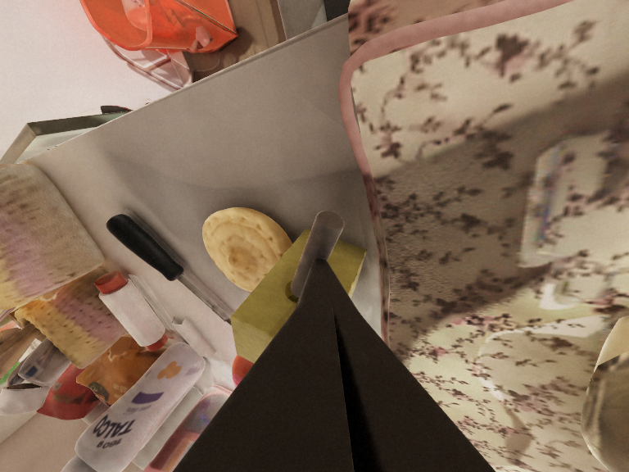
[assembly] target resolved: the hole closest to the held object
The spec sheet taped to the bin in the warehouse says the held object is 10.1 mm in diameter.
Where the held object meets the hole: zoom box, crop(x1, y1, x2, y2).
crop(230, 230, 370, 370)
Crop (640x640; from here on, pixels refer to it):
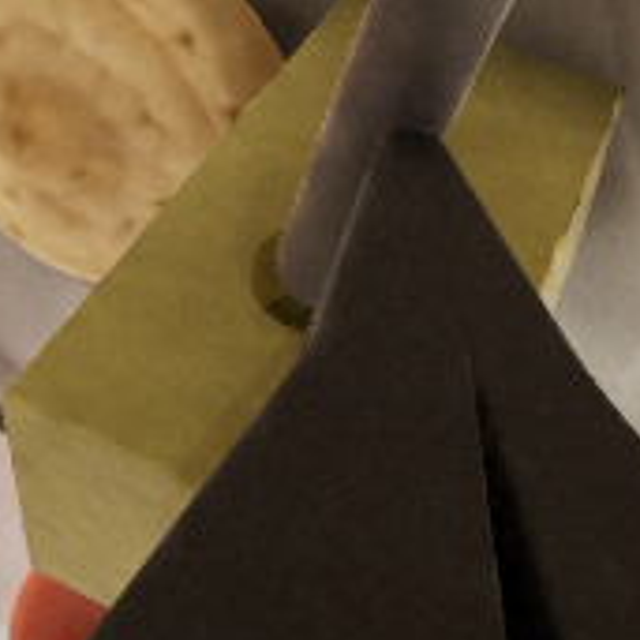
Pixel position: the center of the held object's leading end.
(321, 274)
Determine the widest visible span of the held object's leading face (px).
101 px
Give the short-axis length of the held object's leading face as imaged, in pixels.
84 px
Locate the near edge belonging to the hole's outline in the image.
(316, 334)
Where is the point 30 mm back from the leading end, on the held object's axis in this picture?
(405, 80)
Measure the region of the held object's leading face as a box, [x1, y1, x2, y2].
[272, 231, 370, 319]
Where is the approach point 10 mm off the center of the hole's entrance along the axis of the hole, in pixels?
(329, 206)
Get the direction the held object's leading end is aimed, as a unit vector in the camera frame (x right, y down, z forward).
[-0.27, 0.69, 0.67]
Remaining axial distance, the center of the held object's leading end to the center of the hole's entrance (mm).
2.0 mm
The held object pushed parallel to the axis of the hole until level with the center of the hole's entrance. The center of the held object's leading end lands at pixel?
(320, 287)
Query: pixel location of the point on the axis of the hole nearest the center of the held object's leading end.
(324, 261)
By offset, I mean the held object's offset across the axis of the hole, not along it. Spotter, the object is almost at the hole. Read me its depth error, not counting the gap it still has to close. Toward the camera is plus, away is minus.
+1.7 mm
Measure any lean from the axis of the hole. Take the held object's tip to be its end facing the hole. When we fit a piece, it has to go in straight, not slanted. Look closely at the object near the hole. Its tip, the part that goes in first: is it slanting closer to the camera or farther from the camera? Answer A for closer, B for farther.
B
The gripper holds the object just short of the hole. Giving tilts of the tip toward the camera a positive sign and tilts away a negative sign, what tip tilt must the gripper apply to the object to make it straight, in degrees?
+7°
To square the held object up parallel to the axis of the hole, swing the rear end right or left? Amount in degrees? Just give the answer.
Left, 10°
